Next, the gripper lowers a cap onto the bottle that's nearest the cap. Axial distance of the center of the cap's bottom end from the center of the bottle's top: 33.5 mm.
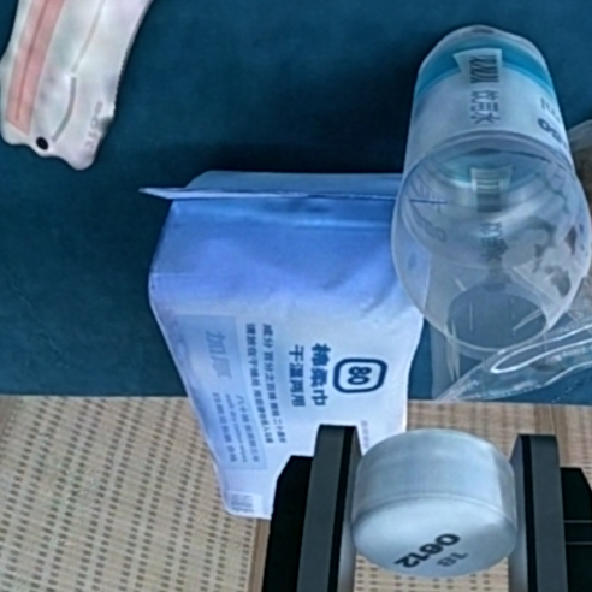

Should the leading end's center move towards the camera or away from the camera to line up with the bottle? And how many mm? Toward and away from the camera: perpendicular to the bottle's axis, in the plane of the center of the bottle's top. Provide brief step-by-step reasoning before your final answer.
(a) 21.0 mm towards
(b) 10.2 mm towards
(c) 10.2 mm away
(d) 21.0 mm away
Leading end at (435, 473), bottle at (498, 368)
Gap along the axis ≈ 33.5 mm
Pushed straight on, it lands at (437, 341)
Its miss has a component of 27.5 px towards the camera
Scale that way ≈ 2.7 px/mm
Offset = 27.5 / 2.7 = 10.2 mm
So: c

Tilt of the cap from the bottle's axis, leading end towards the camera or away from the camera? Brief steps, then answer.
If it were straight, the cap would be seen about 62° from end-on
It's seen about 56° from end-on
Its back end leans 62 - 56 = 6° towards the camera, so its leading end points away from the camera
So: Away

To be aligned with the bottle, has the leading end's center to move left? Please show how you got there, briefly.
Leading end at (435, 473), bottle at (498, 368)
Gap along the axis ≈ 33.5 mm
Pushed straight on, it lands at (437, 341)
Its miss has a component of 60.4 px left
Scale that way ≈ 4.31 px/mm
Offset = 60.4 / 4.31 = 14.0 mm
So: No

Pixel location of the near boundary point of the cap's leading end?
(430, 424)

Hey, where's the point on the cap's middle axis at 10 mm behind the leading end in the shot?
(434, 518)
